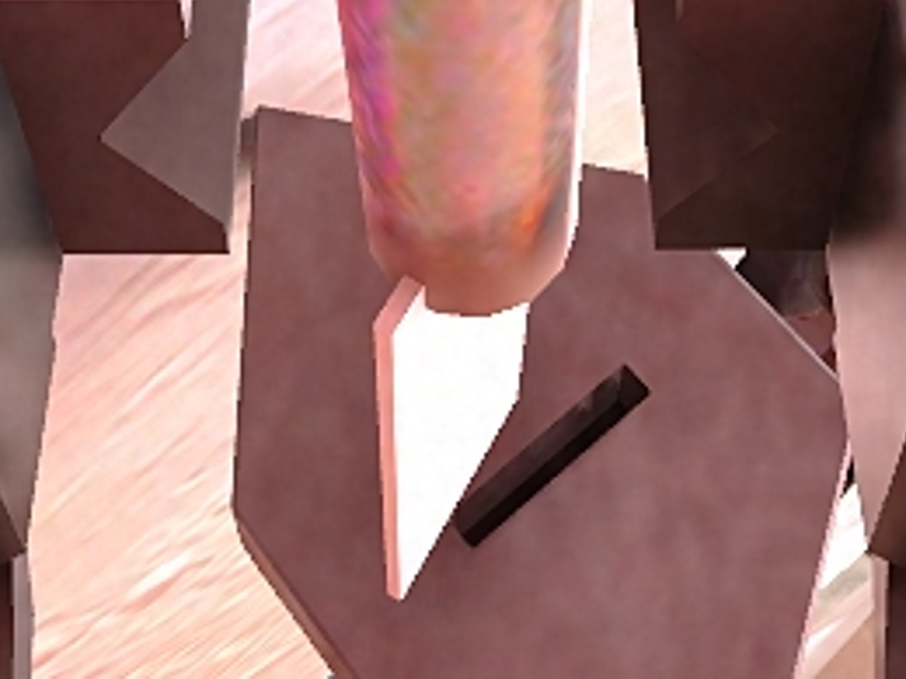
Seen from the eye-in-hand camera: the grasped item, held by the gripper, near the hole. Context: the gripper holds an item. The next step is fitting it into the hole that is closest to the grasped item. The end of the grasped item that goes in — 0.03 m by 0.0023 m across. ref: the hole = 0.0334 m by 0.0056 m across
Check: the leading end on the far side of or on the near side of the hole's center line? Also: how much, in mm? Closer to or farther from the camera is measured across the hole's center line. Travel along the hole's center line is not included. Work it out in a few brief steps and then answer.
Leading end at (454, 491), hole at (550, 453)
Gap along the axis ≈ 13.5 mm
Pushed straight in, it lands at (454, 523)
Its miss has a component of 77.3 px to the near side
Scale that way ≈ 7.53 px/mm
Offset = 77.3 / 7.53 = 10.3 mm
Final answer: near side, 10.3 mm
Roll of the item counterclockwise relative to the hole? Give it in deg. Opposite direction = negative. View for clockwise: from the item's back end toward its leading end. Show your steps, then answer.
Across its leading end, its midline runs from (447, 487) to (460, 496)
Matched to the hole, that would run from (449, 485) to (459, 498)
So it's rolled about 19° counterclockwise
Final answer: 19
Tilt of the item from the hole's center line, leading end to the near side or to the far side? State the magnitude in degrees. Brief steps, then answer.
If it were straight, the item would be seen about 17° from end-on
It's seen about 16° from end-on
Its back end leans 17 - 16 = 1° to the near side, so its leading end points to the far side
Final answer: far side, 1°
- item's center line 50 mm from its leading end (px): (453, 355)
